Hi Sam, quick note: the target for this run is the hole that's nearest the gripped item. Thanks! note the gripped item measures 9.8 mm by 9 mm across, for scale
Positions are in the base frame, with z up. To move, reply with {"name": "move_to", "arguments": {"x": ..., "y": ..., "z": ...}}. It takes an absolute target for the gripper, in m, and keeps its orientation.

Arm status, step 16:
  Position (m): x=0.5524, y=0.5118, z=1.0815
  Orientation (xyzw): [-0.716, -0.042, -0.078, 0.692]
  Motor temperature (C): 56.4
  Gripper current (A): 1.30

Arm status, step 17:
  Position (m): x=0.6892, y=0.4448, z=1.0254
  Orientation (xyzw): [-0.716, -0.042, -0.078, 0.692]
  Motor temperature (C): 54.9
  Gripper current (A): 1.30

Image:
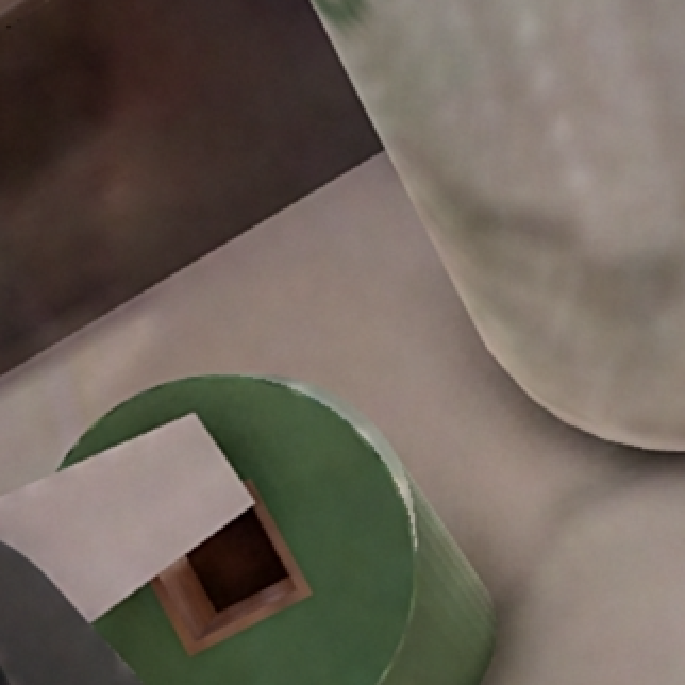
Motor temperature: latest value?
54.9 C
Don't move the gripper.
{"name": "move_to", "arguments": {"x": 0.6892, "y": 0.4448, "z": 1.0254}}
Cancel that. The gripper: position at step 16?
x=0.5524, y=0.5118, z=1.0815
